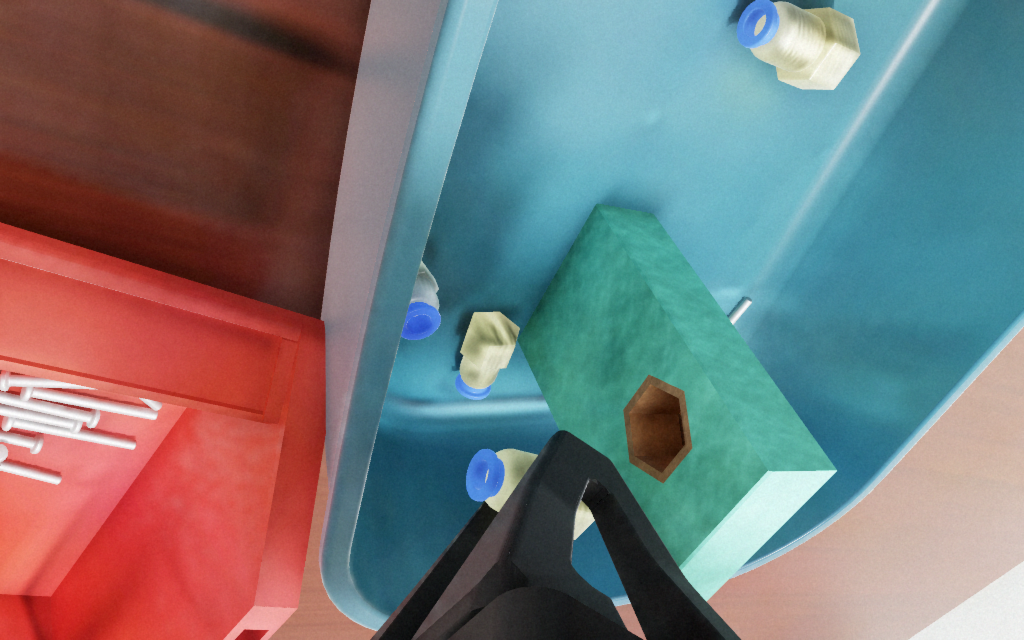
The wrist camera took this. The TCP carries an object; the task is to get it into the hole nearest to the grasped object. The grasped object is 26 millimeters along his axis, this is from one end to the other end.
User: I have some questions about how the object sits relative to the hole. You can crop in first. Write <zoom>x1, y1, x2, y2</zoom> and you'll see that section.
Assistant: <zoom>430, 260, 810, 640</zoom>
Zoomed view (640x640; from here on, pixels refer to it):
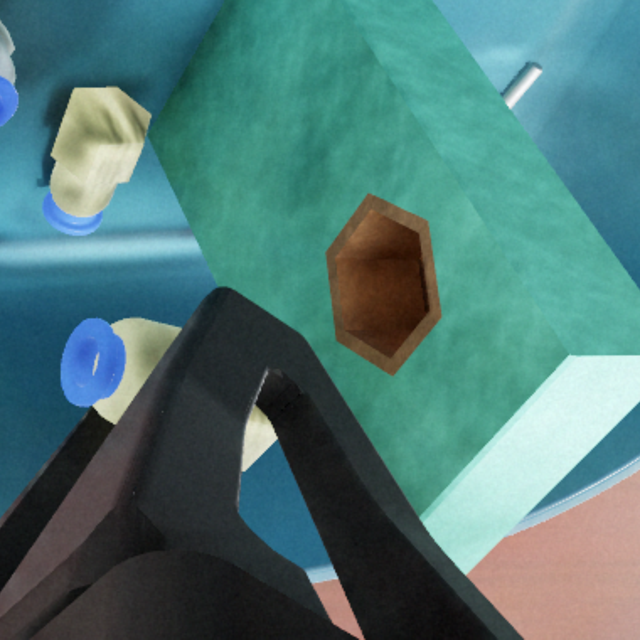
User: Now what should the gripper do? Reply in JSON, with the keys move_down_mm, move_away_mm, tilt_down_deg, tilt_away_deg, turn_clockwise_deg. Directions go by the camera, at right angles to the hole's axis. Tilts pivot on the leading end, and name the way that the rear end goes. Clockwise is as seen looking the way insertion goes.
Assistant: {"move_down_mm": -14.9, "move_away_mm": -3.7, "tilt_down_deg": 11, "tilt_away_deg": 3, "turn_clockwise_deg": 0}
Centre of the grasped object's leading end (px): (250, 398)
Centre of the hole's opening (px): (380, 282)
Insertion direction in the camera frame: [0.86, 0.08, 0.51]
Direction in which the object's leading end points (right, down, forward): [0.81, 0.28, 0.51]
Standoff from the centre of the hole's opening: 19.5 mm
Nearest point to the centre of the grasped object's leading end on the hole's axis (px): (264, 280)
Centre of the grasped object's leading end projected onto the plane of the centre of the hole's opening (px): (366, 394)
